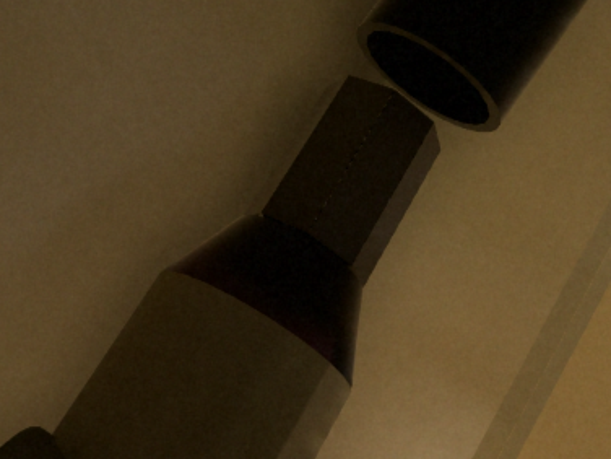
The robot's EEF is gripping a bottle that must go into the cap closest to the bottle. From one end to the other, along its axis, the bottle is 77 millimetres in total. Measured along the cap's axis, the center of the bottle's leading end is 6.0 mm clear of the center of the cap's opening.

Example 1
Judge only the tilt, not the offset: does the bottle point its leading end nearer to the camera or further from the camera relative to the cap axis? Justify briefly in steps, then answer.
If it were straight, the bottle would be seen about 74° from end-on
It's seen about 64° from end-on
Its back end leans 74 - 64 = 10° nearer to the camera, so its leading end points further from the camera
=> further

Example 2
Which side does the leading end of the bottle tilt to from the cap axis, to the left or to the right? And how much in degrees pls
left, 5°

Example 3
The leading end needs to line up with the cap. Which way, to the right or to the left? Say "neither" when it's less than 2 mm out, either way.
neither

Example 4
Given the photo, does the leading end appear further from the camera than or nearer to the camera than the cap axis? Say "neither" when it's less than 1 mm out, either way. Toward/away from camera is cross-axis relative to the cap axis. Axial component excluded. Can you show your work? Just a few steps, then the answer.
Leading end at (383, 118), cap at (426, 78)
Gap along the axis ≈ 6.0 mm
Pushed straight in, it lands at (409, 82)
Its miss has a component of 12.3 px further from the camera
Scale that way ≈ 2.62 px/mm
Offset = 12.3 / 2.62 = 4.7 mm
=> further

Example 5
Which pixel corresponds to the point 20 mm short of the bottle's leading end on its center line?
(304, 248)

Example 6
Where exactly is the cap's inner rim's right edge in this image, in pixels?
(486, 122)

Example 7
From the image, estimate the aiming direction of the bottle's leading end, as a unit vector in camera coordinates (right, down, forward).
[0.51, -0.78, 0.36]

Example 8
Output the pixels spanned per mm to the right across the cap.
8.2

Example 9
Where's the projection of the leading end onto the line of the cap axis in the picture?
(398, 116)

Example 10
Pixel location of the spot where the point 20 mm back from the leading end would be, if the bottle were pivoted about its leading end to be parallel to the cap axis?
(290, 245)

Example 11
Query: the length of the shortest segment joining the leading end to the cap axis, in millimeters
4.9 mm
